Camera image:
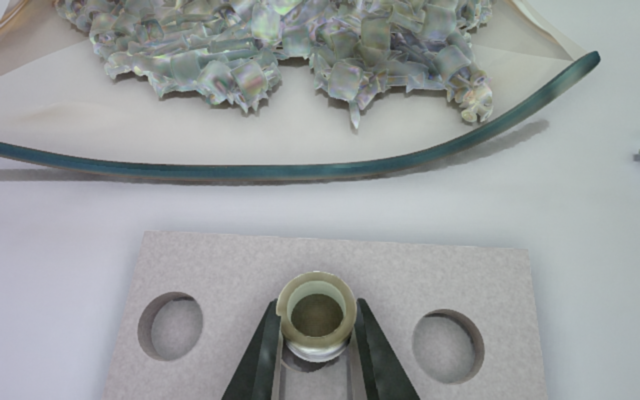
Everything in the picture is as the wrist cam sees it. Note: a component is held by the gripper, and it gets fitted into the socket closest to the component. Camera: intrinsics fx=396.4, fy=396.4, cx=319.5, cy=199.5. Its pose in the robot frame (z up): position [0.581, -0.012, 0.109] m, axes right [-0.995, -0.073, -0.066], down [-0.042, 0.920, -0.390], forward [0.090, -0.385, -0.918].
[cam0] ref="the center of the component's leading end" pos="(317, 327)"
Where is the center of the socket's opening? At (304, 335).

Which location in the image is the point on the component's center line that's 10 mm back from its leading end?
(316, 310)
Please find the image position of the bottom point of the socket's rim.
(304, 373)
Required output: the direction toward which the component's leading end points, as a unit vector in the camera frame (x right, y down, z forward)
[0.02, 0.57, 0.82]
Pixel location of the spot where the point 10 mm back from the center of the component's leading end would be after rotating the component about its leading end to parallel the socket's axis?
(314, 322)
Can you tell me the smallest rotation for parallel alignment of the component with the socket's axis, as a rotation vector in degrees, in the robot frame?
[-12, 2, 0]
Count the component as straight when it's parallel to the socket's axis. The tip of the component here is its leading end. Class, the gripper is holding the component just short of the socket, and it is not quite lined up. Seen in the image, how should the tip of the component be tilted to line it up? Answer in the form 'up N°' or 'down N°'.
up 11.9°
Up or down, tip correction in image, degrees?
Up 11.9°
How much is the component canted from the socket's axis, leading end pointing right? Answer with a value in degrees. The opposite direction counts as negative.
-2.5
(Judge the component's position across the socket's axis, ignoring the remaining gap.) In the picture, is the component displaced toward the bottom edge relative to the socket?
No
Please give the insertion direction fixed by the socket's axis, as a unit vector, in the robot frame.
[0.00, 0.00, -1.00]
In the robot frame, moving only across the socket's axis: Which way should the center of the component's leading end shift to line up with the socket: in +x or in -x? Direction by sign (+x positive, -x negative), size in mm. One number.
3
